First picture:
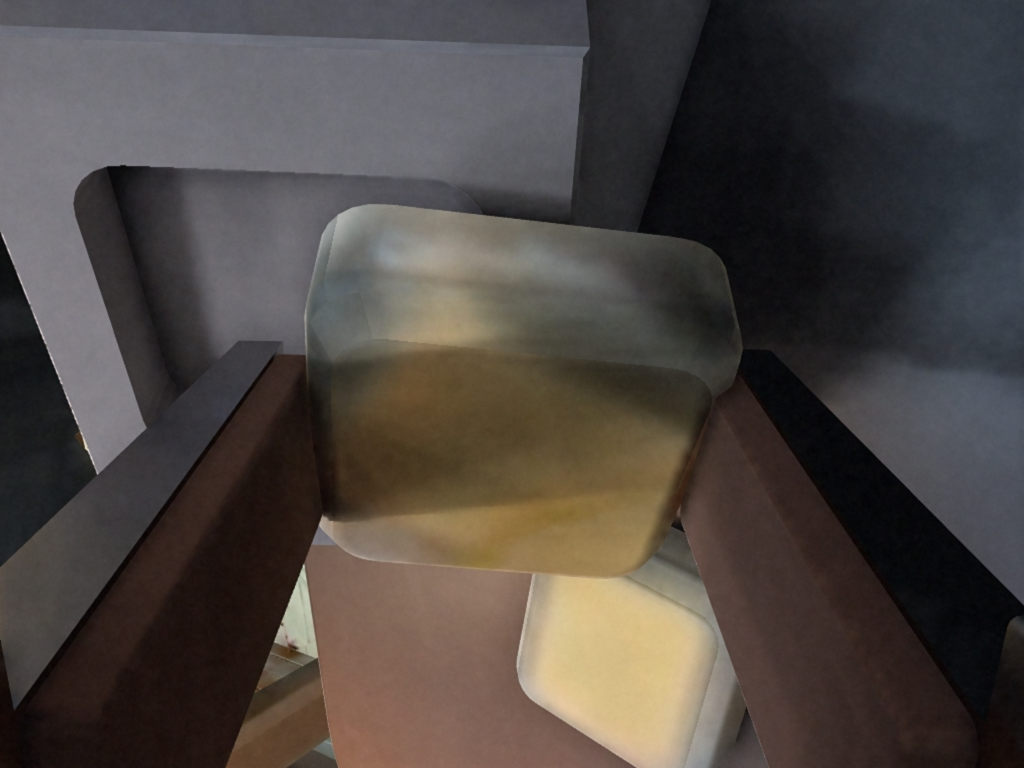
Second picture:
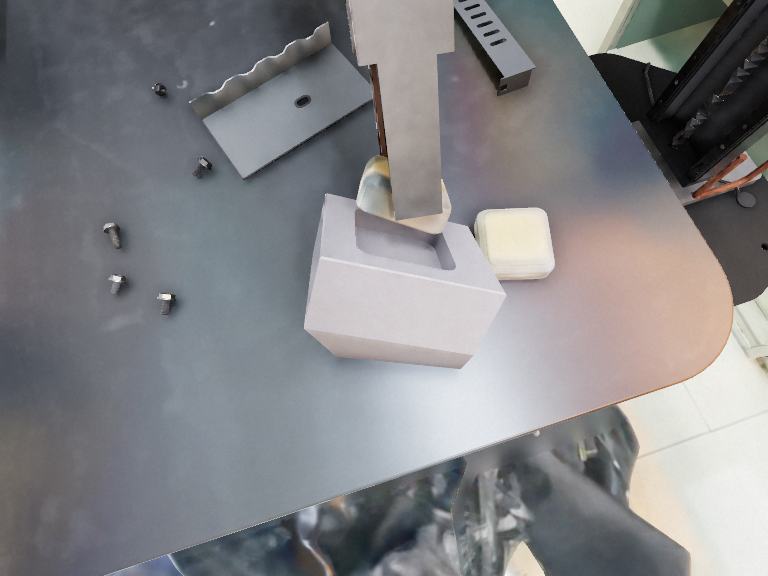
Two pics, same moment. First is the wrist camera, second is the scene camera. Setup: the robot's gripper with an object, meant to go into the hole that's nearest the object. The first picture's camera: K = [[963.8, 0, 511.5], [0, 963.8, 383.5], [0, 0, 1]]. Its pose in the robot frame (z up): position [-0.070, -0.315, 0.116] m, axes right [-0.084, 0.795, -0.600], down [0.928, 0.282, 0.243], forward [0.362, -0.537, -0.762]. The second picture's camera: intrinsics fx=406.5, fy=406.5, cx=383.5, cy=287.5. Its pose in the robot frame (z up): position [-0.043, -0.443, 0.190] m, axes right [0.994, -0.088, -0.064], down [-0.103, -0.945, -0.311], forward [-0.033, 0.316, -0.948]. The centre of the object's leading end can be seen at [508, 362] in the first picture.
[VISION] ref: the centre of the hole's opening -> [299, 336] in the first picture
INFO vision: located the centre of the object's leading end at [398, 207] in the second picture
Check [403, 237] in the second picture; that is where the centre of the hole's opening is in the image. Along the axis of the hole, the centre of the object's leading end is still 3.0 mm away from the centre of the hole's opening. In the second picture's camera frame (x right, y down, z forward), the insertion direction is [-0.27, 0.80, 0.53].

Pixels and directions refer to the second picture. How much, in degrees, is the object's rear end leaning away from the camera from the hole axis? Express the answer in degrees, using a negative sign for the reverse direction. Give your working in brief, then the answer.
Leading end at [398, 207]
10 mm back along its center line: [407, 183]
If it were straight, that would be at [406, 183]
The difference has a component of 0.2 px farther from the camera
At about 0.81 px/mm, that's 0.2 / 0.81 = 0.2 mm
Its rear end leans asin(0.2 / 10) = 1° that way, so its leading end points closer to the camera
=> 1
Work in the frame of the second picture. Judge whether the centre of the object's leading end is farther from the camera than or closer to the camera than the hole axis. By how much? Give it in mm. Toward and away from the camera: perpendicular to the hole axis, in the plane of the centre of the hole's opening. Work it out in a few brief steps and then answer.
The second picture: leading end at [398, 207], hole at [403, 237]
The first picture: leading end at [508, 362], hole at [299, 336]
Let g be the gap along the axis, d the offset away from the second picture's camera, and s the offset to the right in the second picture
s ≈ -5.1 mm
In the second picture it looks 10.5 mm out along the axis: 0.91 g + 0.41 d + 0.01 s = 10.5
In the first picture it looks 18.5 mm across the axis (right is positive): 1.0 d + 0.07 s = 18.5
Solving: g = 3.1 mm, d = 18.9 mm
=> 18.9 mm farther
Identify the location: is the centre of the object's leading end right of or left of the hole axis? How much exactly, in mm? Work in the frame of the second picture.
5.1 mm left
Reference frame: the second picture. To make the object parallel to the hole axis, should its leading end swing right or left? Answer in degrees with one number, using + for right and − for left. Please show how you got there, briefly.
Leading end at [398, 207]
10 mm back along its center line: [407, 183]
If it were straight, that would be at [406, 183]
The difference has a component of 1.5 px right
At about 2.64 px/mm, that's 1.5 / 2.64 = 0.6 mm
Its rear end leans asin(0.6 / 10) = 3° that way, so its leading end points left
=> 3
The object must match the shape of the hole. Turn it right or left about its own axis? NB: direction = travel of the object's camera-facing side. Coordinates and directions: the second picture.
right
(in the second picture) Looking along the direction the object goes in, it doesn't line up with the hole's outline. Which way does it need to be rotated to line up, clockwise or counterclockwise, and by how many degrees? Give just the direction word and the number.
counterclockwise 6
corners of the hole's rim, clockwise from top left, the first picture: [57, 163], [488, 178], [484, 468], [155, 456]
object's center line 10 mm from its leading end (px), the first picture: [507, 446]
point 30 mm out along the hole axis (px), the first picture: [222, 609]
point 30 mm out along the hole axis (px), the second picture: [431, 155]
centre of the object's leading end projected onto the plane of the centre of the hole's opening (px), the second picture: [396, 214]
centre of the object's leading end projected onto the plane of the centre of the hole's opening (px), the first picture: [509, 340]
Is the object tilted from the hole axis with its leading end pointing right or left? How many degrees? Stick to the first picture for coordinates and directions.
1 deg left
